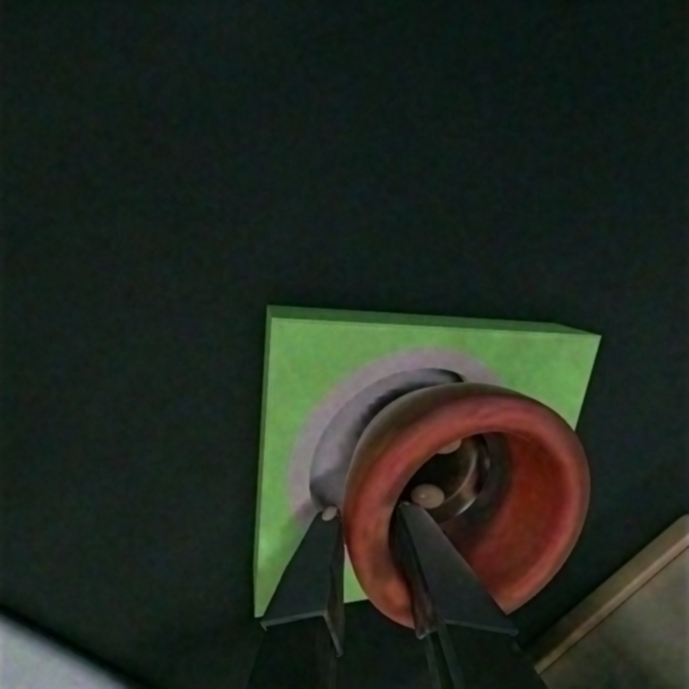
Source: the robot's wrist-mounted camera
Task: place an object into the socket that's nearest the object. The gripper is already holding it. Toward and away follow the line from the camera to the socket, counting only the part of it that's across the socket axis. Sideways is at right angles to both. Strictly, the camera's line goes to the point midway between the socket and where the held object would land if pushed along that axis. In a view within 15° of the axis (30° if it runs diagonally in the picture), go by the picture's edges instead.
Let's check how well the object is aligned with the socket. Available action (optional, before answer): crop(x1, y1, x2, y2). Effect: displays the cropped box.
crop(210, 250, 610, 650)
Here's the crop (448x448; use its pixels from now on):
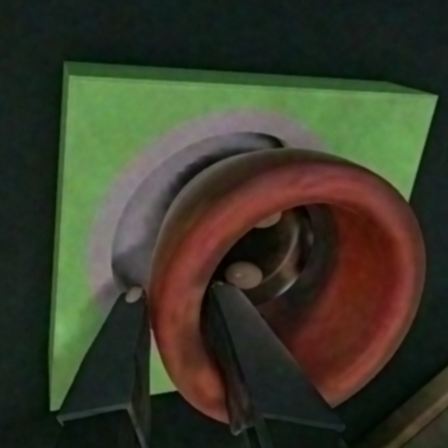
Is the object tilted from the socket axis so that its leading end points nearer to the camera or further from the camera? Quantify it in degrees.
Further, 3 degrees
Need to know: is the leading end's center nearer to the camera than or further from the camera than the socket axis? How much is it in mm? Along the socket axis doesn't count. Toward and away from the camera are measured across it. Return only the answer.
0 mm
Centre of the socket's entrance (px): (227, 242)
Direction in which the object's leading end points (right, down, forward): [-0.24, -0.21, 0.95]
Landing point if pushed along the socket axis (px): (239, 231)
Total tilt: 3 degrees
